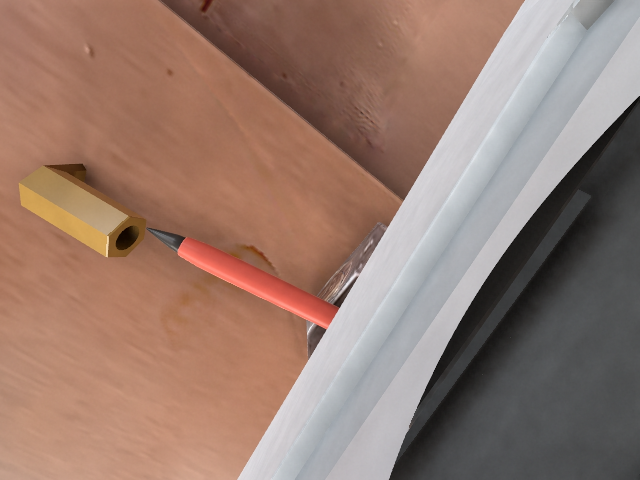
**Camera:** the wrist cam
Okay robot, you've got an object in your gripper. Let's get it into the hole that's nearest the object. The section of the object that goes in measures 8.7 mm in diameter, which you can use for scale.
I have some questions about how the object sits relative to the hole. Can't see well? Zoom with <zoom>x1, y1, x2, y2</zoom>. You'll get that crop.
<zoom>80, 130, 240, 290</zoom>
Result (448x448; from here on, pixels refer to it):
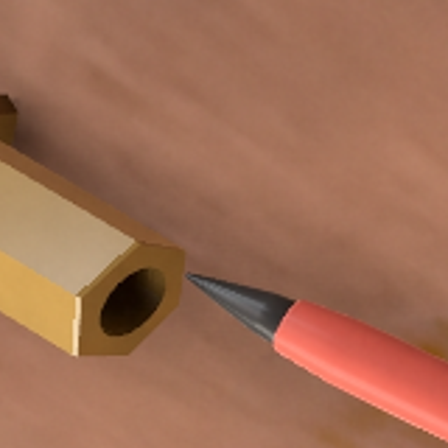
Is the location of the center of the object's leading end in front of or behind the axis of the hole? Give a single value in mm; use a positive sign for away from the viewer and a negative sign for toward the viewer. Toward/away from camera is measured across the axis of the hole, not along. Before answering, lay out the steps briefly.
Leading end at (186, 274), hole at (134, 302)
Gap along the axis ≈ 2.9 mm
Pushed straight in, it lands at (167, 263)
Its miss has a component of 2.5 px away from the viewer
Scale that way ≈ 4.77 px/mm
Offset = 2.5 / 4.77 = 0.5 mm
So: 0.5
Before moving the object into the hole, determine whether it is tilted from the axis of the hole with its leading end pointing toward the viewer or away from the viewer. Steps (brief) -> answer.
If it were straight, the object would be seen about 59° from end-on
It's seen about 70° from end-on
Its rear end leans 70 - 59 = 11° away from the viewer, so its leading end points toward the viewer
So: toward
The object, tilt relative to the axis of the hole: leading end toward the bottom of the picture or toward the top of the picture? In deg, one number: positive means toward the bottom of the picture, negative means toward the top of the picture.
5
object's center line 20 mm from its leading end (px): (335, 346)
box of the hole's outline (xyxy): [99, 267, 165, 336]
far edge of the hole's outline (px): (154, 312)
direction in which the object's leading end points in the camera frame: [-0.88, -0.45, -0.11]
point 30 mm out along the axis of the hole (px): (337, 424)
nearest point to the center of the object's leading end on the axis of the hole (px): (153, 313)
